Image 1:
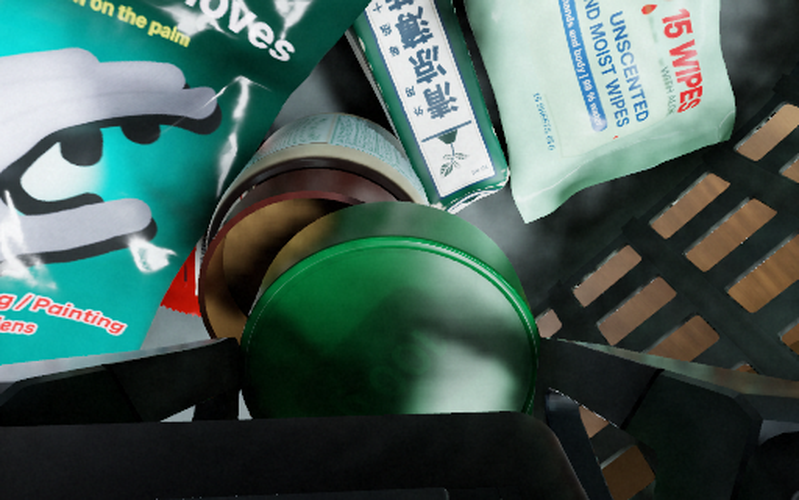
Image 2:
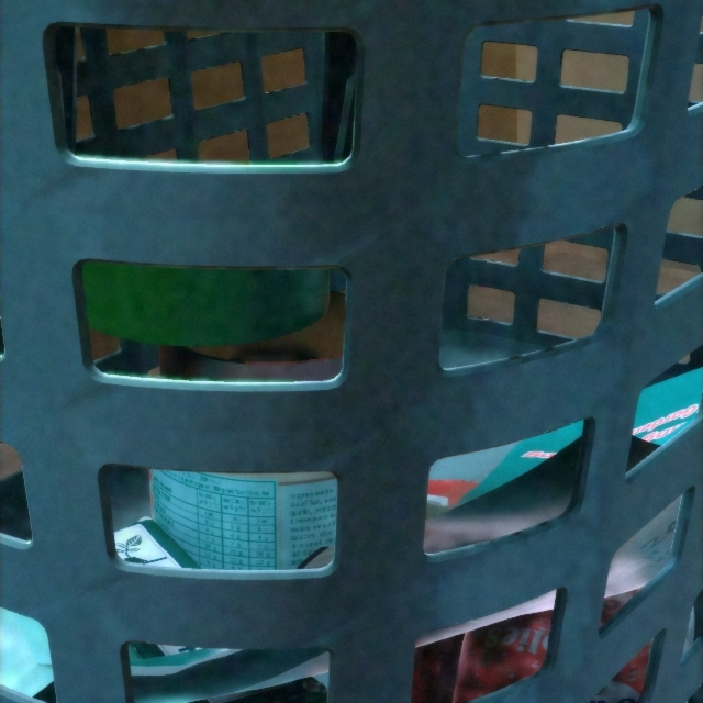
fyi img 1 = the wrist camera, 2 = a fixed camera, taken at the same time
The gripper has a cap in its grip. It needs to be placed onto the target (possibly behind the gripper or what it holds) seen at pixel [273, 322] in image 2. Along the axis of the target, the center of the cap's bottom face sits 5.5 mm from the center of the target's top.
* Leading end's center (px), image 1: [391, 329]
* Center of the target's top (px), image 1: [316, 302]
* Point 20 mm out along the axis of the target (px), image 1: [308, 346]
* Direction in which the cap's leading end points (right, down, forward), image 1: [-0.01, -0.40, 0.92]
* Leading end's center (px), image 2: [198, 299]
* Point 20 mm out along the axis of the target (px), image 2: [272, 247]
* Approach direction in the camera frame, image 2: [-0.01, 0.93, 0.36]
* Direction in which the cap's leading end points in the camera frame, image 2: [-0.04, 0.93, 0.37]
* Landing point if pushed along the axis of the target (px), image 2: [199, 319]
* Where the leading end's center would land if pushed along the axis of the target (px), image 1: [390, 318]
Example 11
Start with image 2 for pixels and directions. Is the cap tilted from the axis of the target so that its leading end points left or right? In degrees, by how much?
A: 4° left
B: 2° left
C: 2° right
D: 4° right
B
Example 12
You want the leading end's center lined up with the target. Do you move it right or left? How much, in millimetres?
Right, 19 mm
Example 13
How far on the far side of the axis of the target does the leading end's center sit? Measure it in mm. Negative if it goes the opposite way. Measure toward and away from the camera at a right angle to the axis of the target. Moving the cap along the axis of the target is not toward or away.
4
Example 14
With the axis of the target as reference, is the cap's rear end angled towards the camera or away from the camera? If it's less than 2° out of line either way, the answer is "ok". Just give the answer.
ok
